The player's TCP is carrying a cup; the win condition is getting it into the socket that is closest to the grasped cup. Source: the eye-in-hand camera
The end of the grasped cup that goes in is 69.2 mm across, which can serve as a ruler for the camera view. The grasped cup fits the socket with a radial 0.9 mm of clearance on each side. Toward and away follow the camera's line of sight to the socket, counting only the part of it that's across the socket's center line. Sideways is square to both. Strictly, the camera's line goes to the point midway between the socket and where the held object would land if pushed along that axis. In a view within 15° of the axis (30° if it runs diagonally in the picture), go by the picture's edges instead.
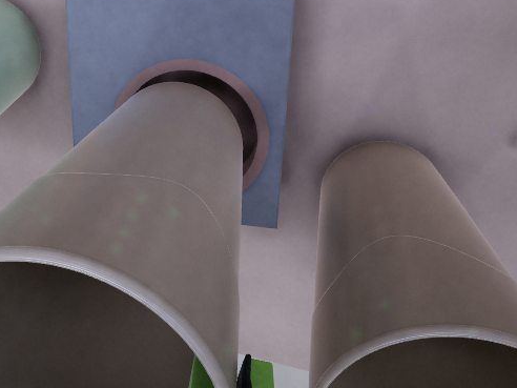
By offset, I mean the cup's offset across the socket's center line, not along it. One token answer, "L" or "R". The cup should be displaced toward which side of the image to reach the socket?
R
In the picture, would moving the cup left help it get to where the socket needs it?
No
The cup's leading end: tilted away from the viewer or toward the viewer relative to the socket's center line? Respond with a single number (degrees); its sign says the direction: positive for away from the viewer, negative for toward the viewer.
0.5
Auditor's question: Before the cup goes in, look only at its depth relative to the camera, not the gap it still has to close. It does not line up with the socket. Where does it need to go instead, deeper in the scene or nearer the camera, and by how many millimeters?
Nearer the camera, 3.4 mm
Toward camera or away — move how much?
3.4 mm toward the camera.
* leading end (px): [177, 142]
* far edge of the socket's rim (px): [163, 189]
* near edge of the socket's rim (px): [215, 77]
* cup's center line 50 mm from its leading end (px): [155, 190]
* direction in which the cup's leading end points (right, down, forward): [0.19, -0.31, 0.93]
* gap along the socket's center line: 5.3 mm
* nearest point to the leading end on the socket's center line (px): [186, 140]
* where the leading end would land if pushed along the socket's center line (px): [179, 138]
